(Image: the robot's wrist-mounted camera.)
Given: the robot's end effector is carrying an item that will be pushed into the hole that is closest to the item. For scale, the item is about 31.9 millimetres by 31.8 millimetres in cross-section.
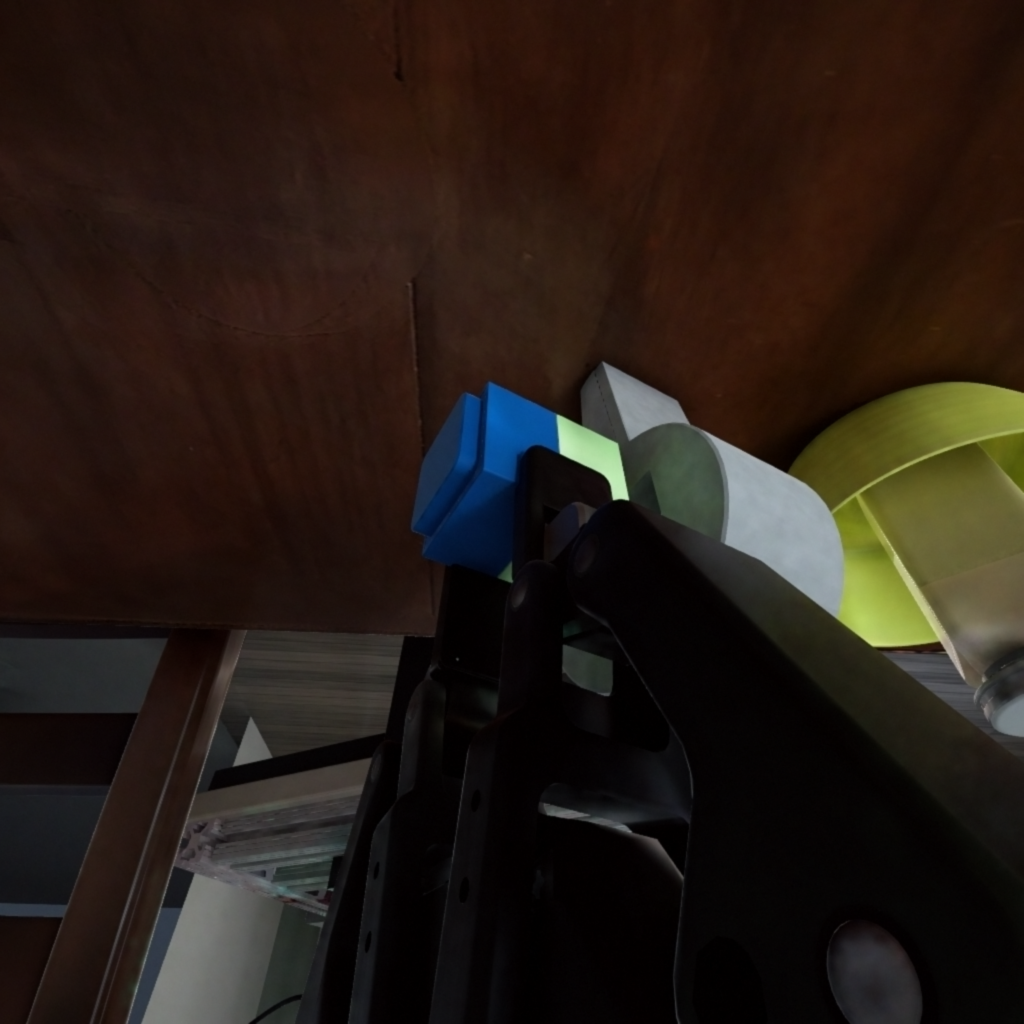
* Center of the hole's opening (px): (621, 550)
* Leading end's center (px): (588, 523)
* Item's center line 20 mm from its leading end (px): (522, 495)
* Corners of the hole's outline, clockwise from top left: (649, 469), (674, 562), (591, 634), (581, 541)
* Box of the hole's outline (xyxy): [581, 469, 674, 634]
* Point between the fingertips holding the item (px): (524, 510)
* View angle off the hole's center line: 59°
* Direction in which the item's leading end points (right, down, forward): [0.87, 0.34, 0.35]
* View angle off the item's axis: 62°
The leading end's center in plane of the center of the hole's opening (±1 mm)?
No
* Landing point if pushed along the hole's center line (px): (621, 536)
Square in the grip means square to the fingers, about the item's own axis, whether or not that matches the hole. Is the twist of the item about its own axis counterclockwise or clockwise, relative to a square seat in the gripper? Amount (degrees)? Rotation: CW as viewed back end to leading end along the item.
Clockwise, 1°
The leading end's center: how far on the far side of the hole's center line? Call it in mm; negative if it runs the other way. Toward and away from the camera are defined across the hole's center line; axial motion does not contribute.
2.6
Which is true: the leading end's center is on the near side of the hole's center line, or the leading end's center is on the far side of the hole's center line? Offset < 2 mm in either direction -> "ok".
Far side
